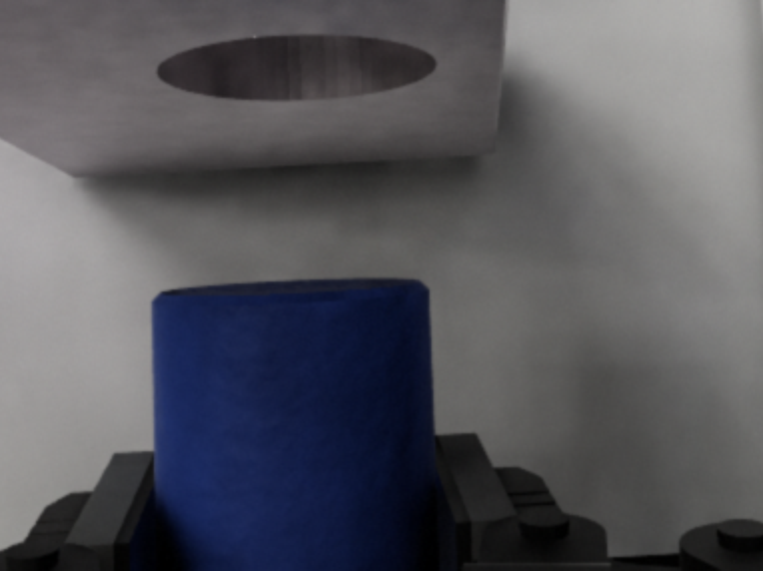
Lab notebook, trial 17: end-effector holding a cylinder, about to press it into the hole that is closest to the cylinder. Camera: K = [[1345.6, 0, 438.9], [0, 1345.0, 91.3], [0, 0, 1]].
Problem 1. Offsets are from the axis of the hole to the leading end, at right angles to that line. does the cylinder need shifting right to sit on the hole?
yes
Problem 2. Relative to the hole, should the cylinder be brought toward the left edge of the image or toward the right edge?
It should be brought toward the right edge.
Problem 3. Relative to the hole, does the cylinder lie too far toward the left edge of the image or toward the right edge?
It lies too far toward the left edge.
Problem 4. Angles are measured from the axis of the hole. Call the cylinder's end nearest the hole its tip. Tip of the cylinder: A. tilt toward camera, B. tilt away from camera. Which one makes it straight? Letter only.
B
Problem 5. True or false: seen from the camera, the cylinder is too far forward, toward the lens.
False
